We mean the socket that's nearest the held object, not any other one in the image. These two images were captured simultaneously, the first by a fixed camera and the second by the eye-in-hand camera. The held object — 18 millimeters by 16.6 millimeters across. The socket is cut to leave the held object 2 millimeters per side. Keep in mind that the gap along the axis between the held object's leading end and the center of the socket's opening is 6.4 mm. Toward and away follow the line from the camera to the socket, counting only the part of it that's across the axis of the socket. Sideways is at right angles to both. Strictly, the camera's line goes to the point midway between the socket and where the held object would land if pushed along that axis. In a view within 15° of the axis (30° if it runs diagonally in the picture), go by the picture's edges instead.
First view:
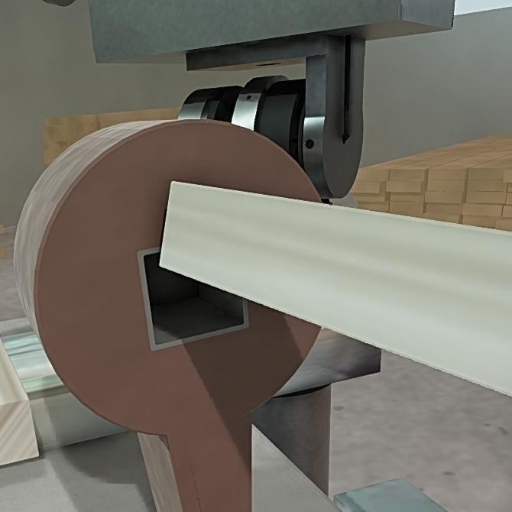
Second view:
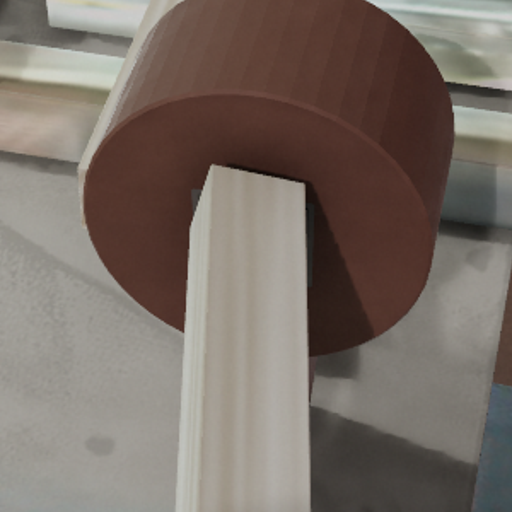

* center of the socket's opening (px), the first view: (196, 291)
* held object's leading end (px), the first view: (201, 228)
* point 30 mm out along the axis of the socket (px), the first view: (257, 329)
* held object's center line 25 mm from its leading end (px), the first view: (282, 248)
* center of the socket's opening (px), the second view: (253, 239)
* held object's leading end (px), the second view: (246, 204)
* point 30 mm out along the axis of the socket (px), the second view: (219, 349)
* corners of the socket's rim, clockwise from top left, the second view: (197, 193), (308, 207), (306, 283), (202, 268)
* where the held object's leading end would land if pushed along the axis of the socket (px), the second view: (253, 182)
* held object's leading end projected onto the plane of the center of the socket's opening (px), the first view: (190, 224)
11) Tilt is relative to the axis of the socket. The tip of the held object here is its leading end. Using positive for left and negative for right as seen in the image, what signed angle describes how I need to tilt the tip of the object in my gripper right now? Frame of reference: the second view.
-12°
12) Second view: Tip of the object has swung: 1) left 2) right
1
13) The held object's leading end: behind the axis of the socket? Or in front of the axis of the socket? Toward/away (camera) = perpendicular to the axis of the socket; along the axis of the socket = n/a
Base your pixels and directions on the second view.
in front
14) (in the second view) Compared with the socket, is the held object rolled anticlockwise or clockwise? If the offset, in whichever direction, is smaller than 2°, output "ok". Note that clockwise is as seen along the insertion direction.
clockwise
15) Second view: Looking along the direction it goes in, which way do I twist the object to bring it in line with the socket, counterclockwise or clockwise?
Twist it 17° counterclockwise.
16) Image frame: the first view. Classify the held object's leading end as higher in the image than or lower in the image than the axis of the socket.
higher
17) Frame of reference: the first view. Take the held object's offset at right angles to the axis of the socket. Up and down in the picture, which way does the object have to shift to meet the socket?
Down
